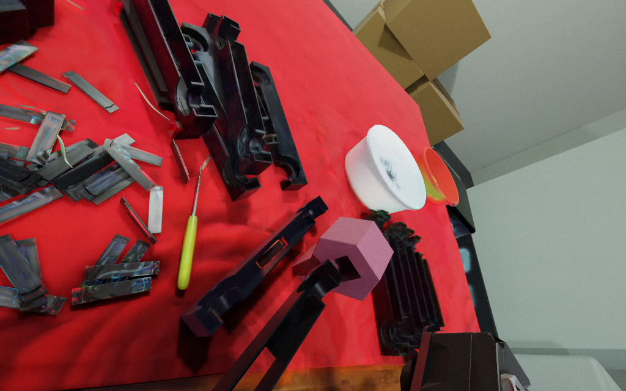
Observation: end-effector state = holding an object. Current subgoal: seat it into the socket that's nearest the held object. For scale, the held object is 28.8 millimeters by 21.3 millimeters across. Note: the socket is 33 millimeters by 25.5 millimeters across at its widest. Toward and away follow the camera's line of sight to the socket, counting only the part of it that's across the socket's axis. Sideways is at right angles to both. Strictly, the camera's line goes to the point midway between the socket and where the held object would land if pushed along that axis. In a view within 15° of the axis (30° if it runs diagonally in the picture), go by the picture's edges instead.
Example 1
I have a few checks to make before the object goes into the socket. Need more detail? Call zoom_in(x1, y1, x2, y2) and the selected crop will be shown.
zoom_in(240, 210, 400, 370)
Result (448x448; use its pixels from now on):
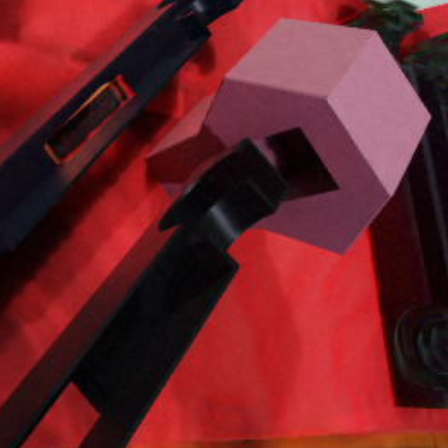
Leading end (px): [242, 175]
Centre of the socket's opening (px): [283, 167]
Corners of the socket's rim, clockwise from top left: [231, 147], [299, 126], [340, 189], [269, 205]
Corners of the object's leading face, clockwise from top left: [198, 165], [247, 136], [291, 186], [238, 212]
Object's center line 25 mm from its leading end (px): [205, 227]
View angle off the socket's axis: 48 degrees
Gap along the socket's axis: 14 mm
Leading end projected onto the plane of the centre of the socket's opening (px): [262, 150]
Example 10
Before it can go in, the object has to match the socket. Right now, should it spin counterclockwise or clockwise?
clockwise
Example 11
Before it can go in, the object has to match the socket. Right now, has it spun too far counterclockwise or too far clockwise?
counterclockwise
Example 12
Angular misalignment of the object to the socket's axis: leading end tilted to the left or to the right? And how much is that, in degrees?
1 degree left
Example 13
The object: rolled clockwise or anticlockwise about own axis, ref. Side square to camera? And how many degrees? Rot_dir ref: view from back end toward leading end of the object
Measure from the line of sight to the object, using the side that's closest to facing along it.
16 degrees clockwise
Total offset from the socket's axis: 9 mm
